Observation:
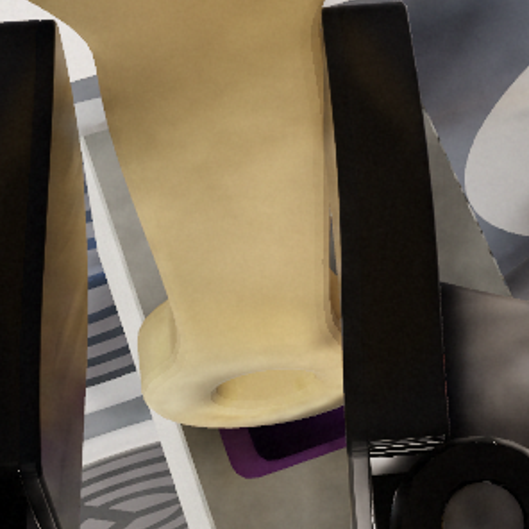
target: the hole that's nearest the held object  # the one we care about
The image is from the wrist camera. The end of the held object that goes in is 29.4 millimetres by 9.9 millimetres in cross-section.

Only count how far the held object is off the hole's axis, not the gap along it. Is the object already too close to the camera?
Yes
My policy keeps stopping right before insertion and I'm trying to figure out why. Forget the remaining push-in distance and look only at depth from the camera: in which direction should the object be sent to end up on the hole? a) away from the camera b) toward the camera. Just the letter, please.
a
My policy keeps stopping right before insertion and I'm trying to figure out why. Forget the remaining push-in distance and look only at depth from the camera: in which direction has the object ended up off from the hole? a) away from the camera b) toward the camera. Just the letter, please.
b
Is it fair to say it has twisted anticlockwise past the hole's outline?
No
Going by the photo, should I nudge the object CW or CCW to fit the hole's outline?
Nudge it 12° CCW.
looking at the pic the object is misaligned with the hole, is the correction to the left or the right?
to the right
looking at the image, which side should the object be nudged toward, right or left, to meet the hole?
right
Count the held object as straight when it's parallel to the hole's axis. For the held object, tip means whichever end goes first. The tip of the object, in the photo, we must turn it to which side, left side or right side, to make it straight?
left
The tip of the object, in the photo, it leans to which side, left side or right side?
right
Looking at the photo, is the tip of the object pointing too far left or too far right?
It's pointing too far right.
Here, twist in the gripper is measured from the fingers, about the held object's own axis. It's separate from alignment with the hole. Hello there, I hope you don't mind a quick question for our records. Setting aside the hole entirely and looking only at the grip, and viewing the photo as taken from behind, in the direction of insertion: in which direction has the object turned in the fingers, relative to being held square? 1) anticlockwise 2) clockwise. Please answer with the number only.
1
